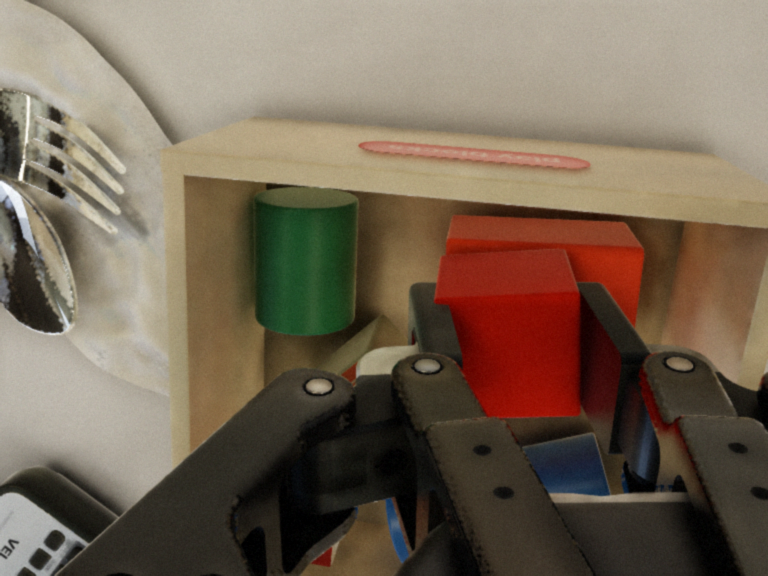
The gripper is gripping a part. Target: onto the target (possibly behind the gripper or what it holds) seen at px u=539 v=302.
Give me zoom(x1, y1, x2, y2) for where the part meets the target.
zoom(290, 100, 710, 520)
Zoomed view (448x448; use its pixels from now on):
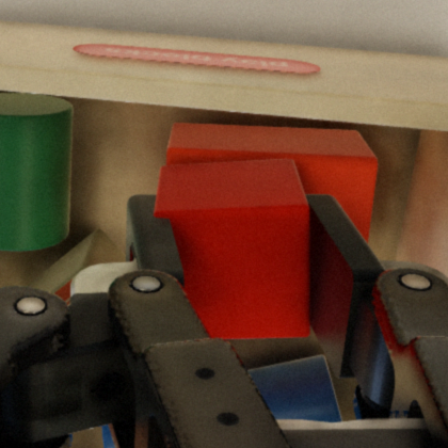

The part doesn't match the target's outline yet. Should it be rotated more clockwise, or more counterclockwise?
It should be rotated more clockwise.

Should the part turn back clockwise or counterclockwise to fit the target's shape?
clockwise

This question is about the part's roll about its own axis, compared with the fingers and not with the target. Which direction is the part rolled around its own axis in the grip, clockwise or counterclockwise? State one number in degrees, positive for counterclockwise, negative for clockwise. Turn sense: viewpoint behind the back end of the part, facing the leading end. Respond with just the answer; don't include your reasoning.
6.2

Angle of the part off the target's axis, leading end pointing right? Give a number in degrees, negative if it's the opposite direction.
-0.8

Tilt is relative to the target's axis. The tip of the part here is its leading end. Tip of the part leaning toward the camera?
Yes
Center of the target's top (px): (266, 216)
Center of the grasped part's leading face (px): (228, 220)
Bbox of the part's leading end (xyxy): [159, 157, 295, 278]
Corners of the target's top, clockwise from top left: (165, 149), (380, 159), (364, 281), (161, 267)
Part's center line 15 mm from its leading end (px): (230, 247)
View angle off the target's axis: 19.8°
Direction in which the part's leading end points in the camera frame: [0.12, -0.37, 0.92]
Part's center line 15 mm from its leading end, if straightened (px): (229, 244)
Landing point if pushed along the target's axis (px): (228, 217)
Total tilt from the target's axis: 3.3°
